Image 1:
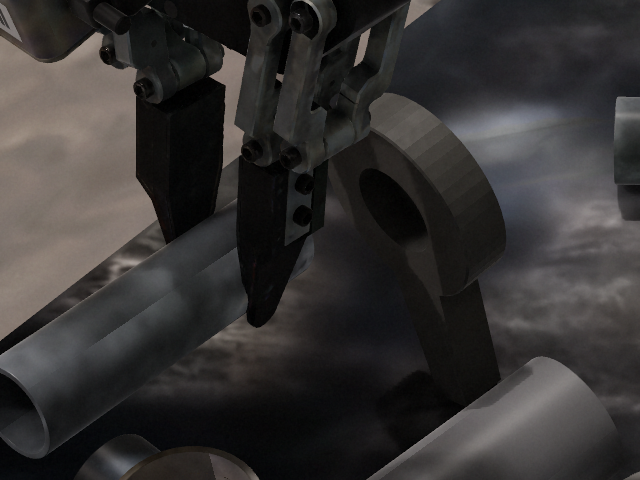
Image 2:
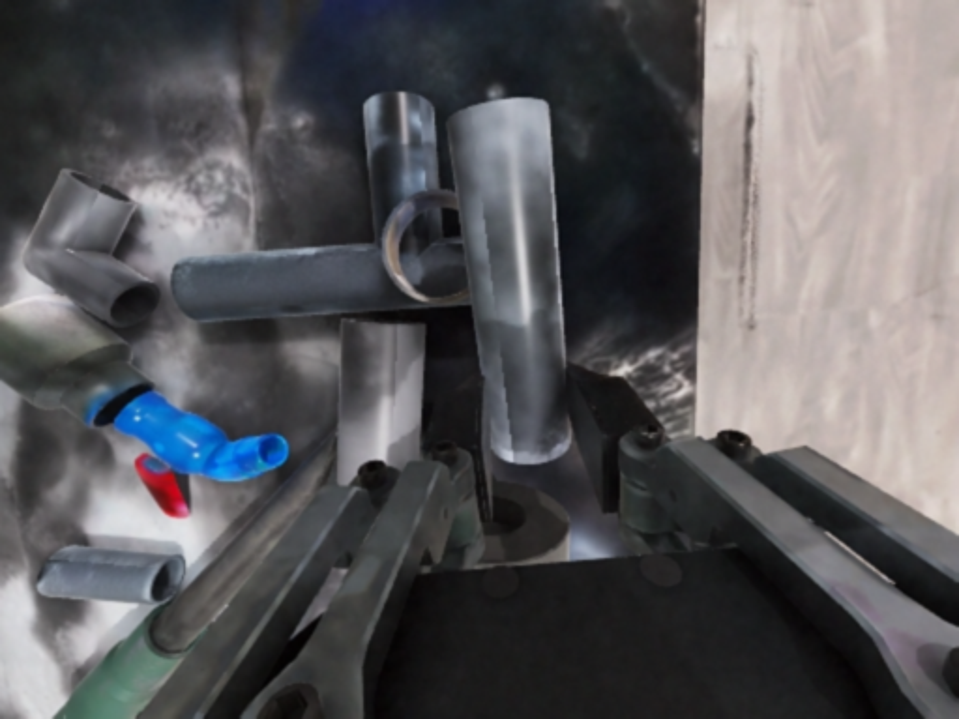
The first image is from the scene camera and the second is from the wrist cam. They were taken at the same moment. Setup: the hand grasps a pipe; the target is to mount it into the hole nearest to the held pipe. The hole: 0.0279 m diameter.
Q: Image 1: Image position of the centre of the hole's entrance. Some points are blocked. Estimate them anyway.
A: [393, 210]
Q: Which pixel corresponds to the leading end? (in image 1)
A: [278, 229]
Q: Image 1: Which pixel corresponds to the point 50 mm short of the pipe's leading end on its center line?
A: [149, 318]
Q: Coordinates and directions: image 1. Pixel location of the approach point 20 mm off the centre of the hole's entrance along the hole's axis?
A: [340, 250]
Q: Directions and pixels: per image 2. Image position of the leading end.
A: [530, 441]
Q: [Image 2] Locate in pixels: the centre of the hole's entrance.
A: [488, 513]
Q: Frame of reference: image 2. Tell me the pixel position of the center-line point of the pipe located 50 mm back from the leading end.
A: [515, 296]
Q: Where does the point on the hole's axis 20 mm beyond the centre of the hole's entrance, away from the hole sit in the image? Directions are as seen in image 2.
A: [488, 461]
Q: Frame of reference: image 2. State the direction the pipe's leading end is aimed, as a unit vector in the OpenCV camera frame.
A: [0.13, 0.94, 0.32]
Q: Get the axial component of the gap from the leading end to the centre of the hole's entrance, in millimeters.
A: 29 mm
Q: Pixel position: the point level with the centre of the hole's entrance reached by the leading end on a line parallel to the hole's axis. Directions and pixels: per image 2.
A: [528, 523]
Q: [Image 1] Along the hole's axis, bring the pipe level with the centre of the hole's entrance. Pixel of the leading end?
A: [356, 171]
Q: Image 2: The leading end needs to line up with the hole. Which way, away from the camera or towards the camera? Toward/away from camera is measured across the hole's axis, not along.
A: away
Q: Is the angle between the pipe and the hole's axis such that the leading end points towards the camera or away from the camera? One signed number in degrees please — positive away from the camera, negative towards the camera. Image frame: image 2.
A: 12
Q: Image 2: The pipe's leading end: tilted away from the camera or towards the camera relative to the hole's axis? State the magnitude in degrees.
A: away, 12°
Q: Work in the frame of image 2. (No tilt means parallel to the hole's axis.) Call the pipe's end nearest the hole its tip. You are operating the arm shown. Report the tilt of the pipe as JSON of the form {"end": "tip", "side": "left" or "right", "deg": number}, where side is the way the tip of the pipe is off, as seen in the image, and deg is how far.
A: {"end": "tip", "side": "right", "deg": 7}
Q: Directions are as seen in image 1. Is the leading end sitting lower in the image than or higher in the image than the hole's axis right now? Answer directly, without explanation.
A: higher
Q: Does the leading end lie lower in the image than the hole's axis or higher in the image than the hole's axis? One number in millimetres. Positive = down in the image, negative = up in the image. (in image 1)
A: -15
